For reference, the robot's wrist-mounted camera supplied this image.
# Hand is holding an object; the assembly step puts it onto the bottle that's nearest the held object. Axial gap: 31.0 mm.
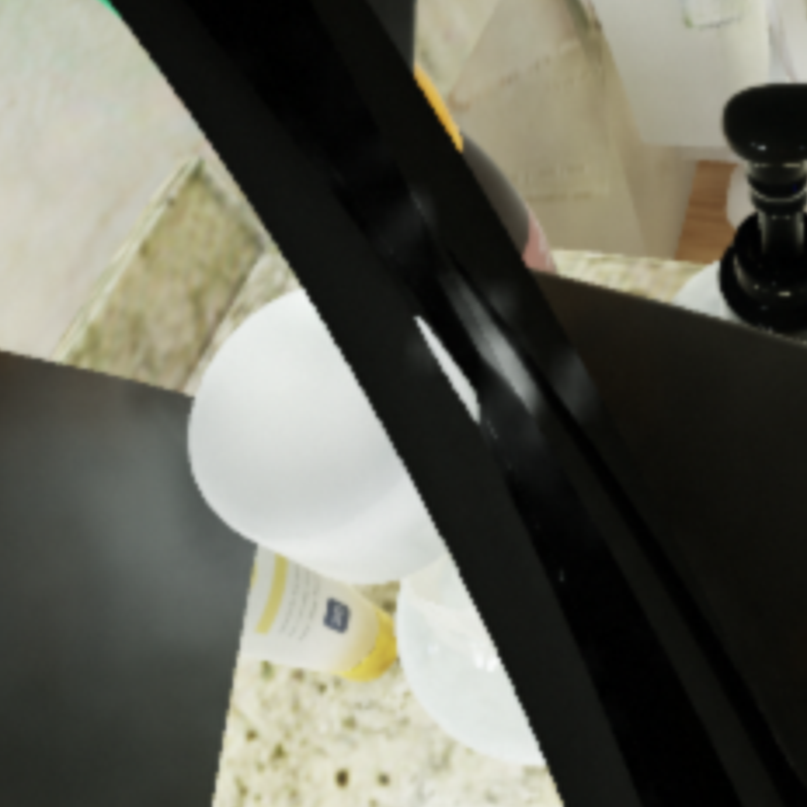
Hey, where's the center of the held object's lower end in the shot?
(376, 464)
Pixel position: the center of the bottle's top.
(461, 546)
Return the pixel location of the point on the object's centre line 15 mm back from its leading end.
(318, 416)
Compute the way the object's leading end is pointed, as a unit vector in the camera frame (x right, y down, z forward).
[0.47, 0.41, 0.78]
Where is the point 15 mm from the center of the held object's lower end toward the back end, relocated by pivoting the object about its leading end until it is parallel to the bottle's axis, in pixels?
(312, 403)
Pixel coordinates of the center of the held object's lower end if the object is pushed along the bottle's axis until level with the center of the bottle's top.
(464, 549)
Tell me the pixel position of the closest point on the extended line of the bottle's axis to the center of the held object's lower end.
(373, 461)
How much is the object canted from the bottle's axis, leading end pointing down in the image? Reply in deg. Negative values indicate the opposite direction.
-7
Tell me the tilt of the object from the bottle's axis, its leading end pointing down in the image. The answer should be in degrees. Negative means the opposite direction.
-7
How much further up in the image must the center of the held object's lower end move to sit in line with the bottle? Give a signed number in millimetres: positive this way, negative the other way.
0.5
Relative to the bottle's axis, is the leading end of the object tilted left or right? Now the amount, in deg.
Left, 2°
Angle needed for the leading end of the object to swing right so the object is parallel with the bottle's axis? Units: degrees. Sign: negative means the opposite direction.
2
